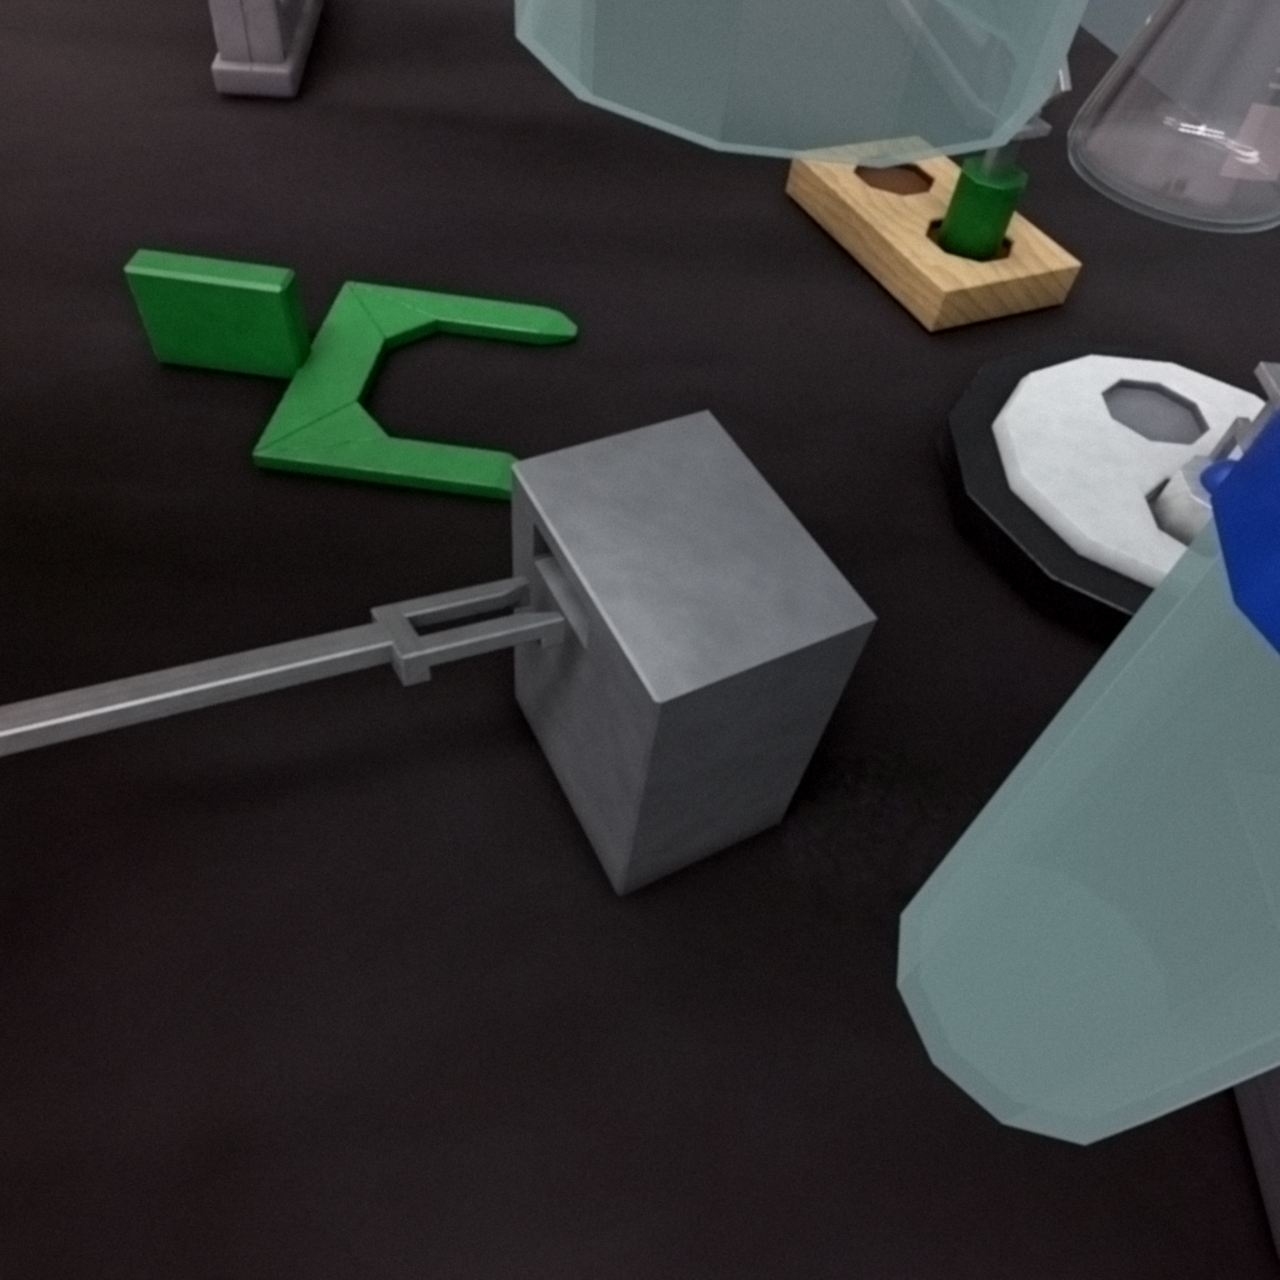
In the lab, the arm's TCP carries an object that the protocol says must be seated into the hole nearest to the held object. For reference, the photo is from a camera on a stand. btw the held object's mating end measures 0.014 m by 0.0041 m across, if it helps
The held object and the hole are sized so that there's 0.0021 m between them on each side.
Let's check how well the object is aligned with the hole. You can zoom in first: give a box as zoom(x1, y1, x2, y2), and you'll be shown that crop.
zoom(110, 360, 650, 900)
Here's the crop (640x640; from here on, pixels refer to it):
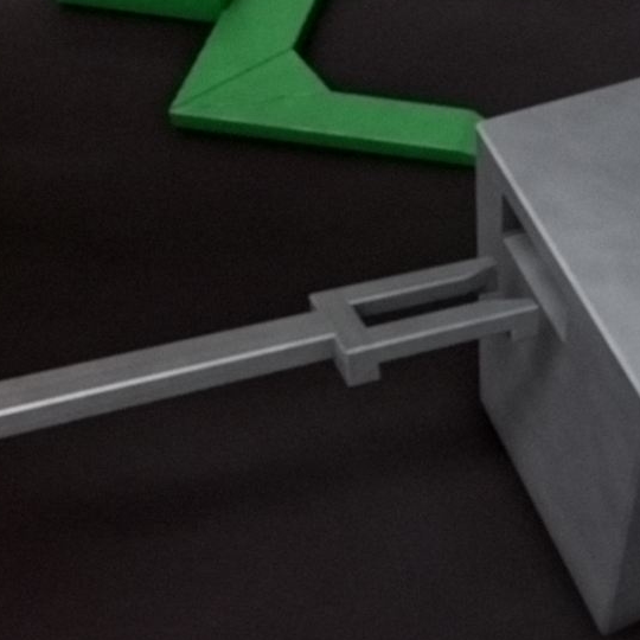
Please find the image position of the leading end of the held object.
(515, 294)
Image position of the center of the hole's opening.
(532, 266)
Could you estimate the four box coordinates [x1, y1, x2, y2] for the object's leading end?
[491, 254, 540, 337]
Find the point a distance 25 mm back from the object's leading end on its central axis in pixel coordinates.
(300, 344)
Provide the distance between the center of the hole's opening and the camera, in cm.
13.1 cm
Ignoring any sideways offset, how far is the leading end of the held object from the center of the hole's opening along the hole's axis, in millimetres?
3 mm
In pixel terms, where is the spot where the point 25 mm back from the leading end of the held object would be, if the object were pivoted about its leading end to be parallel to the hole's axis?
(304, 364)
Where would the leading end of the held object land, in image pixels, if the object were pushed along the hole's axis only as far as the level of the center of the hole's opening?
(539, 285)
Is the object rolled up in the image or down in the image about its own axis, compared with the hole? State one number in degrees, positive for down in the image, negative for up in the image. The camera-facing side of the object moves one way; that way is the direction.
-21.6
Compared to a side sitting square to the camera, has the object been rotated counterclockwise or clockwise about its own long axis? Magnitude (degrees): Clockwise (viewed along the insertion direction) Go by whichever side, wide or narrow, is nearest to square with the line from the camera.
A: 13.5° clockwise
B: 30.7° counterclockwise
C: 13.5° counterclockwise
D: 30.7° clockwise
D
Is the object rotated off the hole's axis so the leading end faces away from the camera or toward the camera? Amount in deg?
away, 4.2°
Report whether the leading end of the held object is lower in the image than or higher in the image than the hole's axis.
lower
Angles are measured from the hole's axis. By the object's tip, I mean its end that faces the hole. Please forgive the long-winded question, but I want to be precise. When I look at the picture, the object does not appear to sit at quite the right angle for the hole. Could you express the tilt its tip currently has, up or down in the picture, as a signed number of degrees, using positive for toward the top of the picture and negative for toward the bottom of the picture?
-5.0°
